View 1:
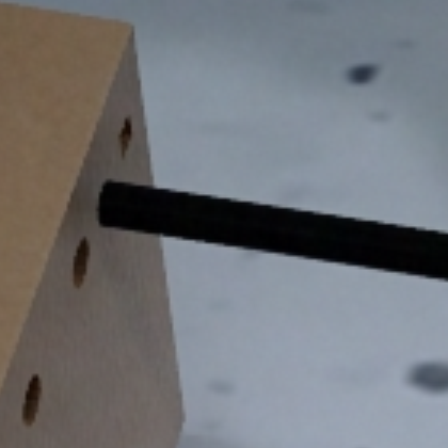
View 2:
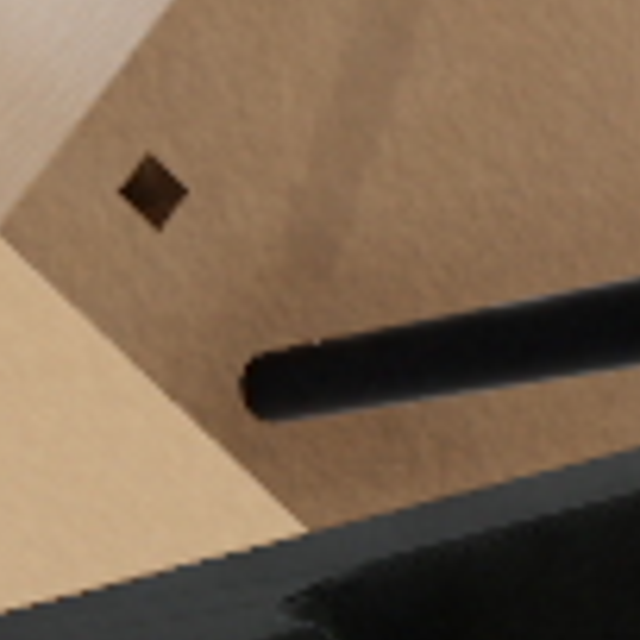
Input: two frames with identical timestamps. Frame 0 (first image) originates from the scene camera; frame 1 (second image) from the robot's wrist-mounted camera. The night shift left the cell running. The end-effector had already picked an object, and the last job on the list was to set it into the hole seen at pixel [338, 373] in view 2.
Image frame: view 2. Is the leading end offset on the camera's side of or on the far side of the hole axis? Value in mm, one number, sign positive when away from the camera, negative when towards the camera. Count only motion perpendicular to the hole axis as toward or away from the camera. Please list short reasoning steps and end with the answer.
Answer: View 2: leading end at (272, 387), hole at (338, 373)
View 1: leading end at (105, 203), hole at (80, 263)
Let g be the gap along the axis, d the offset away from view 2's camera, and s the offset downward in view 2
s ≈ -0.3 mm
In view 2 it looks -4.4 mm out along the axis: 0.57 g + 0.82 d = -4.4
In view 1 it looks 1.5 mm out along the axis: 0.97 g + 0.09 d - 0.24 s = 1.5
Solving: g = 2.1 mm, d = -6.8 mm
=> -6.8

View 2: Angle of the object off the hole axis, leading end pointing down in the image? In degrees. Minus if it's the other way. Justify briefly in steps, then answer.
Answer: Leading end at (272, 387)
30 mm back along its center line: (548, 337)
If it were straight, that would be at (552, 307)
The difference has a component of 27.7 px down in the image
At about 17.76 px/mm, that's 27.7 / 17.76 = 1.6 mm
Its rear end leans asin(1.6 / 30) = 3° that way, so its leading end points up in the image
=> -3

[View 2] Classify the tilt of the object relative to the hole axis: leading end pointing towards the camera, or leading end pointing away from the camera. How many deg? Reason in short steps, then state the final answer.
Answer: If it were straight, the object would be seen about 33° from end-on
It's seen about 32° from end-on
Its rear end leans 33 - 32 = 1° towards the camera, so its leading end points away from the camera
=> Away, 1°

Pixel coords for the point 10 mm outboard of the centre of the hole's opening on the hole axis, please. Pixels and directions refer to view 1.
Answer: (173, 279)

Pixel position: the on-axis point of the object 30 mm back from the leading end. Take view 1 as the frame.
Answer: (387, 247)

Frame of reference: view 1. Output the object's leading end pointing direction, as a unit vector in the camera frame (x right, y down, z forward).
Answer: [-0.97, -0.18, 0.17]

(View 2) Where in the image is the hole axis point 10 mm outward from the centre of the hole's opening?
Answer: (424, 349)

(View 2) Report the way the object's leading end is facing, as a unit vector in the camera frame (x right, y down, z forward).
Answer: [-0.47, 0.08, 0.88]

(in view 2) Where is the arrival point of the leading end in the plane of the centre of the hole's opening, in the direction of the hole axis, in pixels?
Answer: (255, 392)

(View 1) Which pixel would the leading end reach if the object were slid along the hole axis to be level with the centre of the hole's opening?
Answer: (85, 200)
